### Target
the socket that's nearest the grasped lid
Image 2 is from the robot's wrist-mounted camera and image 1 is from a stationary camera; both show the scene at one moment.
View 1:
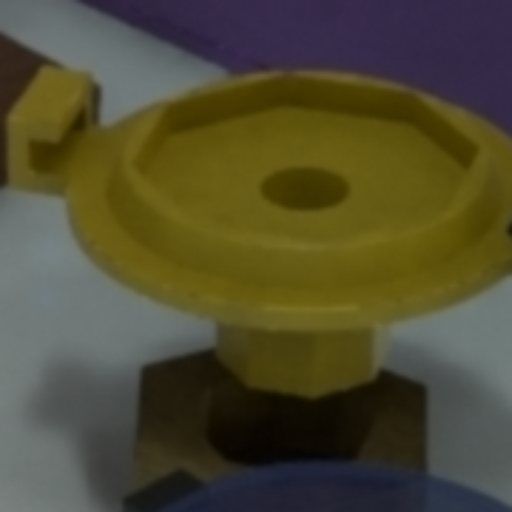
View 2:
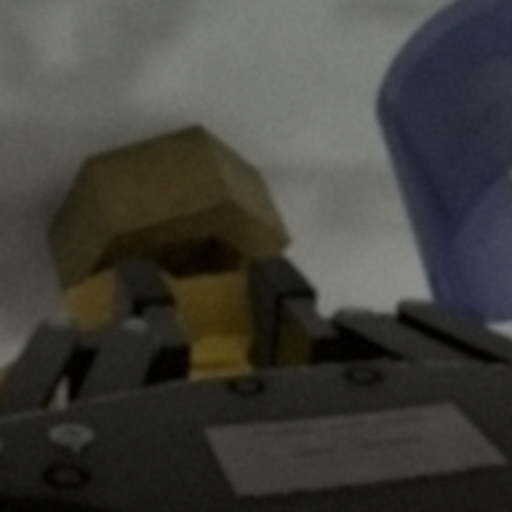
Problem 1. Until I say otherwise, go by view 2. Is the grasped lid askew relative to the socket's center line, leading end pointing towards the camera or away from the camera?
towards
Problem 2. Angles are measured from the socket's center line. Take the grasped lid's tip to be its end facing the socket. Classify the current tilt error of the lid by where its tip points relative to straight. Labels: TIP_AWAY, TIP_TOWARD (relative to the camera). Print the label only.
TIP_TOWARD
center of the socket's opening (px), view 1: [283, 421]
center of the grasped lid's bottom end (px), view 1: [302, 352]
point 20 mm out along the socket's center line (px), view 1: [293, 307]
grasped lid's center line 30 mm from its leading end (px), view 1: [305, 174]
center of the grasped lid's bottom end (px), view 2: [119, 301]
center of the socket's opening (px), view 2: [181, 278]
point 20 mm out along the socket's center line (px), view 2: [209, 353]
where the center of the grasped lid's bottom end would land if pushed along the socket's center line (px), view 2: [116, 290]
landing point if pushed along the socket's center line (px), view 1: [301, 369]
